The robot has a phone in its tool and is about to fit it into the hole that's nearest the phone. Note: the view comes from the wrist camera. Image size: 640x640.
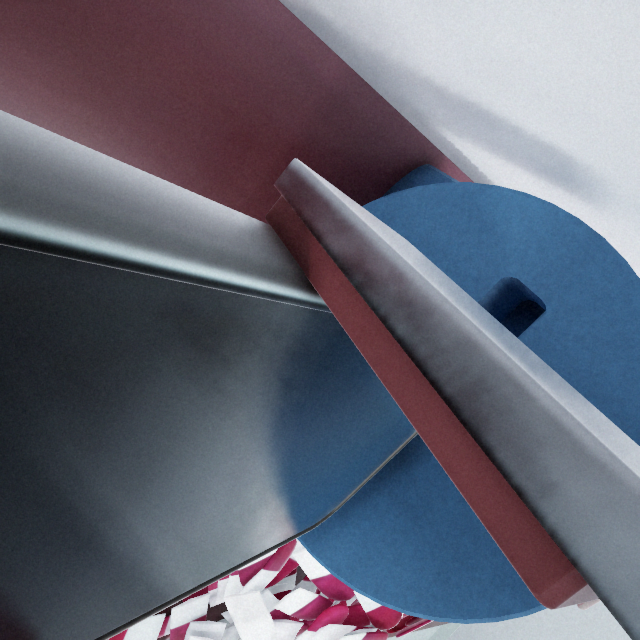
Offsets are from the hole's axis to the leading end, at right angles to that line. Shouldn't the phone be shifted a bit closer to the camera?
Yes
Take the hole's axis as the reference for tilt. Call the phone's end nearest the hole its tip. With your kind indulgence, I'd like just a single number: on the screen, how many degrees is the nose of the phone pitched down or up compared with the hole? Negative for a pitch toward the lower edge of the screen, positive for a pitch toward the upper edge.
+3.8°
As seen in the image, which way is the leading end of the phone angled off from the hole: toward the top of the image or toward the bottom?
top
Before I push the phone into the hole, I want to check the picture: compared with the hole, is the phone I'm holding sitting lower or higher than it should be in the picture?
lower
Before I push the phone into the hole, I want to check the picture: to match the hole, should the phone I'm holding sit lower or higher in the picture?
higher
